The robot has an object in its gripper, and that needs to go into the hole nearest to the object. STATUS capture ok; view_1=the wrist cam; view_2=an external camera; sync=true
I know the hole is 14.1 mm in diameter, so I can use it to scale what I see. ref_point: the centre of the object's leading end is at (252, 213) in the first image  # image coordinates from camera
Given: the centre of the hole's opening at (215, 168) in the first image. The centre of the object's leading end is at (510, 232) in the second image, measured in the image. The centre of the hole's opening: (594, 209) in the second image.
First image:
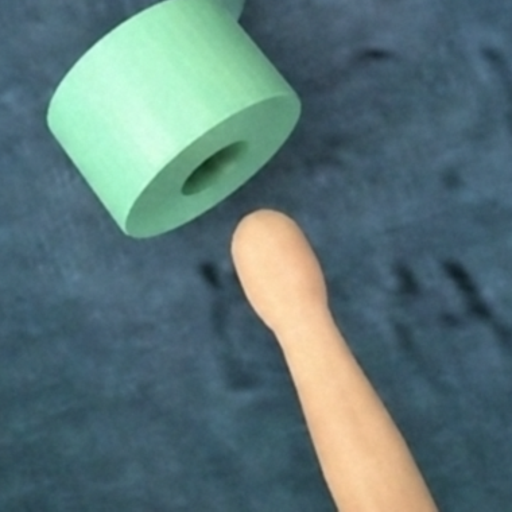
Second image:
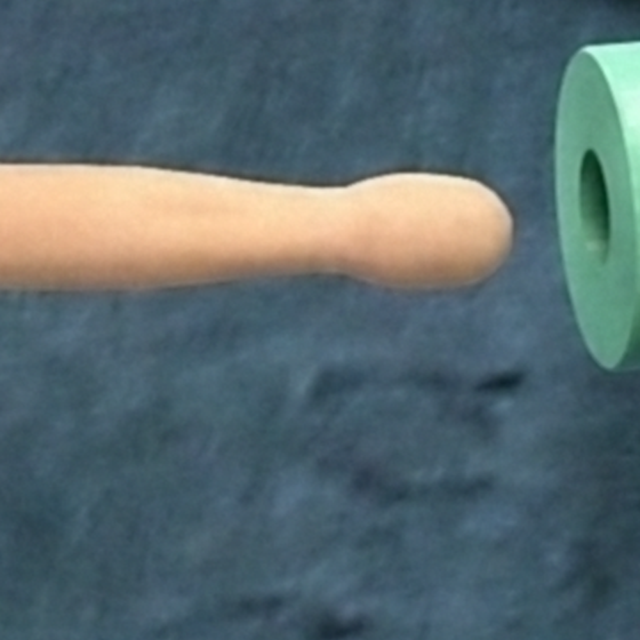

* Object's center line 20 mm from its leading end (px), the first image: (303, 324)
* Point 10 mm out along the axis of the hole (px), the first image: (250, 213)
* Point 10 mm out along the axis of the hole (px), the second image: (509, 216)
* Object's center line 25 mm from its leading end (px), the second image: (293, 229)
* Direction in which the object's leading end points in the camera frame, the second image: [0.99, 0.01, -0.12]
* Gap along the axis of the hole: 9.5 mm
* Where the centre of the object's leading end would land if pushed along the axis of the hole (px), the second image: (591, 226)
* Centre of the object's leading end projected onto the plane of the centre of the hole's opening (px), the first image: (219, 170)

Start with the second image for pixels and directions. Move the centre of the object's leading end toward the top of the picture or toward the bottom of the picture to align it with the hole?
Up

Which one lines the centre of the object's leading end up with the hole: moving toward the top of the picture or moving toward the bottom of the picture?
Up

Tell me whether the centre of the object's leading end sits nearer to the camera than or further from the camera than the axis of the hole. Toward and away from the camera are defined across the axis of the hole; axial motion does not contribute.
Further

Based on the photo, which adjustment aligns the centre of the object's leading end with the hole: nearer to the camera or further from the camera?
Nearer

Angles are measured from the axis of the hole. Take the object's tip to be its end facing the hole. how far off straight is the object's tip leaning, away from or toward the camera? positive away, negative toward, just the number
-15°

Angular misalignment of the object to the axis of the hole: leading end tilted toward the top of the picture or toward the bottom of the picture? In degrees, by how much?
6 deg down

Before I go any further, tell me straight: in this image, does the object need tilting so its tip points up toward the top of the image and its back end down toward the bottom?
Yes
